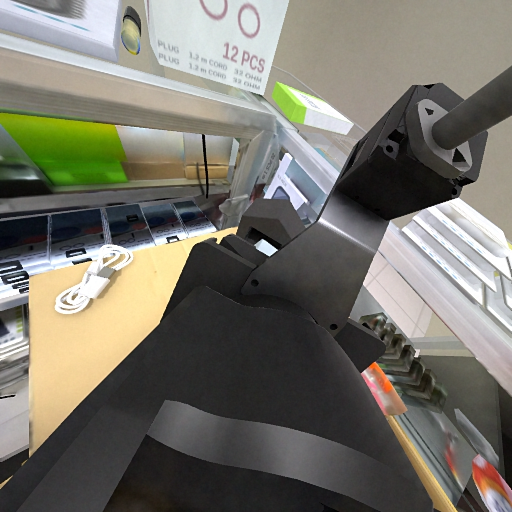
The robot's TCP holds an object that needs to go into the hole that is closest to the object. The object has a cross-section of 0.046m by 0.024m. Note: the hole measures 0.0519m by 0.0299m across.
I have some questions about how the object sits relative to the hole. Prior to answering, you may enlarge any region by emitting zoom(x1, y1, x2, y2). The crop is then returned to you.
zoom(210, 170, 330, 290)
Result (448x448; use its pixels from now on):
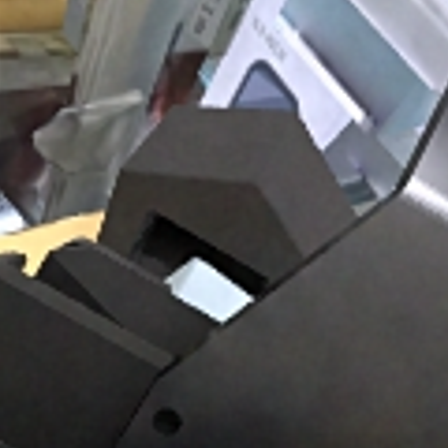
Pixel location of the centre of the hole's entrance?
(200, 273)
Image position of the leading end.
(233, 303)
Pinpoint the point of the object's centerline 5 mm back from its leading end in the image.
(228, 314)
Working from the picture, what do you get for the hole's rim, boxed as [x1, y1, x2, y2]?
[125, 207, 283, 331]
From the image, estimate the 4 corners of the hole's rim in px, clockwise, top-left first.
(148, 207), (283, 287), (245, 331), (125, 260)
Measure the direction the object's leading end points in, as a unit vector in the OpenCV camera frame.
[0.42, -0.79, 0.45]
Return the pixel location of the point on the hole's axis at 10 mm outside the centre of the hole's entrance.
(189, 292)
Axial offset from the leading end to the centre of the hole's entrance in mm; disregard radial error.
5 mm
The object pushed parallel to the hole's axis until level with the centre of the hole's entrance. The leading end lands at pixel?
(237, 294)
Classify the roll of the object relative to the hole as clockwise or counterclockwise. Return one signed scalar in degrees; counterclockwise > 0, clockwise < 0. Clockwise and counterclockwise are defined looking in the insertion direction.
-13
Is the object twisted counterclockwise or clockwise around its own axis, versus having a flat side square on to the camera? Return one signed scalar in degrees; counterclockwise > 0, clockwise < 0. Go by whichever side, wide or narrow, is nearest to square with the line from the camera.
-21
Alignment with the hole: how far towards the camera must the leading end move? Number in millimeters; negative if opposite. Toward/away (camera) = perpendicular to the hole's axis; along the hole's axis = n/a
1
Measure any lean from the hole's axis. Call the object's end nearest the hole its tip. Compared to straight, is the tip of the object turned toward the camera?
Yes
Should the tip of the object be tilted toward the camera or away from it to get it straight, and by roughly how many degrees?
Away from the camera, 10°
